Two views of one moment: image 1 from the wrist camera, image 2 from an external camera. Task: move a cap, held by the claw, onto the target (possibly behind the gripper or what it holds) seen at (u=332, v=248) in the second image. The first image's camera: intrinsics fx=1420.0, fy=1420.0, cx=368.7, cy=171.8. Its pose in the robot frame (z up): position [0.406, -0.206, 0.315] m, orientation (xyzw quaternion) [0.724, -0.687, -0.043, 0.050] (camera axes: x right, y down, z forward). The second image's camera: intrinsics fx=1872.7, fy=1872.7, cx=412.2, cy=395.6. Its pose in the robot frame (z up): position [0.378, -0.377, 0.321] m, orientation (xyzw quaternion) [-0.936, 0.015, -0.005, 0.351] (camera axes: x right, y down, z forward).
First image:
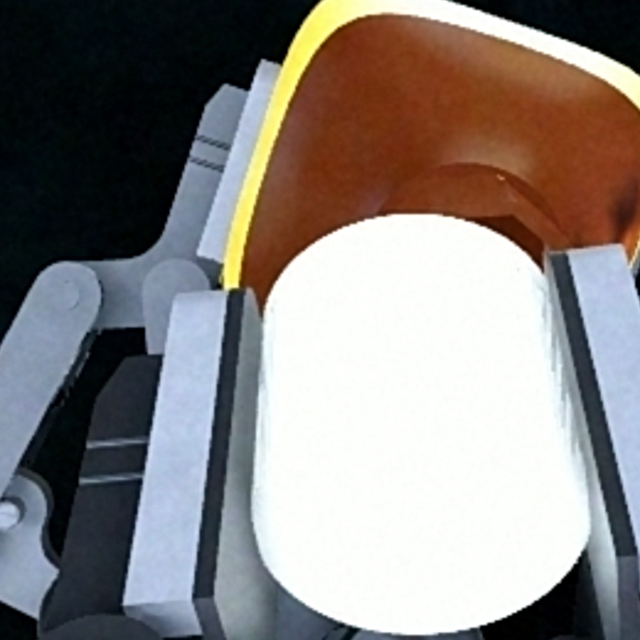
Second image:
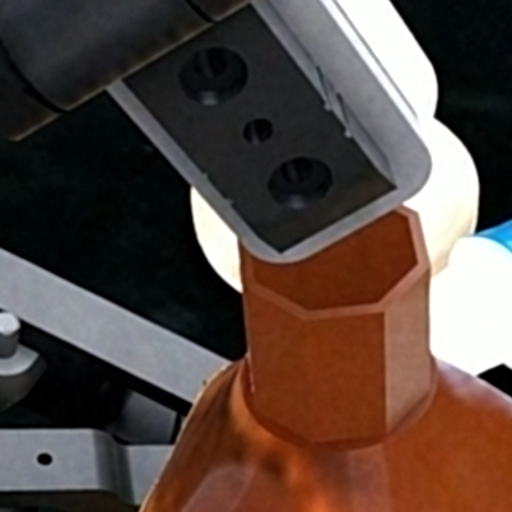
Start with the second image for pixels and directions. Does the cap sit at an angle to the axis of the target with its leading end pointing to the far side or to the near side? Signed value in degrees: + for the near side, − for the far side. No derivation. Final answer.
-2
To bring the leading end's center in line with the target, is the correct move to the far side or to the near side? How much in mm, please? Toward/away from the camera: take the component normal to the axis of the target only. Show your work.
The second image: leading end at (323, 134), target at (332, 248)
The first image: leading end at (410, 332), target at (480, 306)
Let g be the gap along the axis, d the offset away from the second image's camera, and s the offset to the right in the second image
s ≈ -0.3 mm
In the second image it looks 13.1 mm out along the axis: 0.71 g + 0.7 d = 13.1
In the first image it looks -7.4 mm across the axis (right is positive): -0.93 d + 0.37 s = -7.4
Solving: g = 10.7 mm, d = 7.8 mm
Answer: 7.8 mm to the near side
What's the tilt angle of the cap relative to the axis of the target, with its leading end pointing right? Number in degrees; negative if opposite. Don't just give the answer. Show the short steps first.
Leading end at (323, 134)
10 mm back along its center line: (280, 76)
If it were straight, that would be at (320, 65)
The difference has a component of 40.9 px left
At about 9.03 px/mm, that's 40.9 / 9.03 = 4.5 mm
Its back end leans asin(4.5 / 10) = 27° that way, so its leading end points right
Answer: 27
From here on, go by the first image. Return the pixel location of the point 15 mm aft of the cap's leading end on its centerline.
(417, 442)
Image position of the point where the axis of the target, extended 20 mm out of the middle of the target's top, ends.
(498, 355)
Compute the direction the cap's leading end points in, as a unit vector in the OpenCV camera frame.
[-0.02, -0.57, 0.82]
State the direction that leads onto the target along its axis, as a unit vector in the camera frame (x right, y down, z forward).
[-0.01, -0.13, 0.99]
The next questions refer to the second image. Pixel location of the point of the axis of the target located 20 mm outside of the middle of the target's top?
(326, 115)
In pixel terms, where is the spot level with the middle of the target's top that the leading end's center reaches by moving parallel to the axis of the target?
(327, 202)
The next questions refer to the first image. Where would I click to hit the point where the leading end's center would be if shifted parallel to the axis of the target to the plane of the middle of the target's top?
(406, 307)
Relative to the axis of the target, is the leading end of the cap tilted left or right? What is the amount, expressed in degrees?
1° left
